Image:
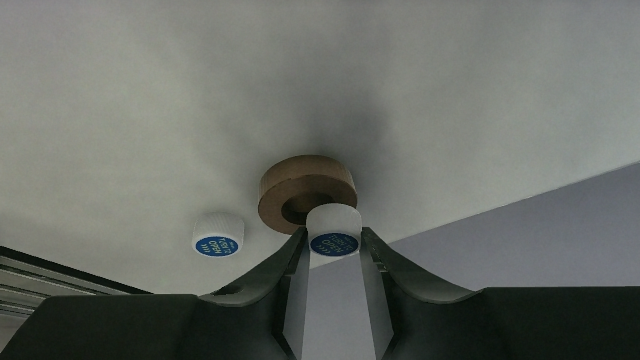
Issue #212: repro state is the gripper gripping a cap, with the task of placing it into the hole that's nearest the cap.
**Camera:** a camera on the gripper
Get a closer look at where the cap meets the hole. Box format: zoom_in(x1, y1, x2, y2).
zoom_in(250, 160, 410, 320)
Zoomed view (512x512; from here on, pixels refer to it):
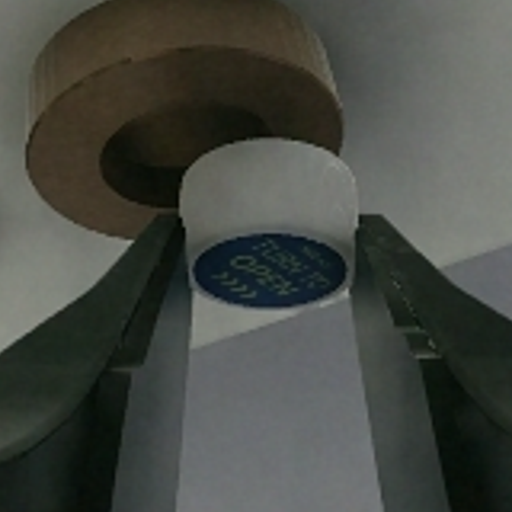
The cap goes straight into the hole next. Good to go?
Not yet. Swing the cap's back end 9° to the right, pivoting on its leading end. Shift the cap 12.8 mm to the left and 3.6 mm nearer to the camera. Then push it straight in.
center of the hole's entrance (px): [188, 159]
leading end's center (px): [268, 190]
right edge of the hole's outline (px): [276, 144]
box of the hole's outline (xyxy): [99, 102, 275, 208]
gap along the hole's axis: 6.7 mm
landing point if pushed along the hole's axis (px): [261, 159]
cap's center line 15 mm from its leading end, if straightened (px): [283, 267]
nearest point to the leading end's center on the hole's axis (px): [192, 191]
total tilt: 9°
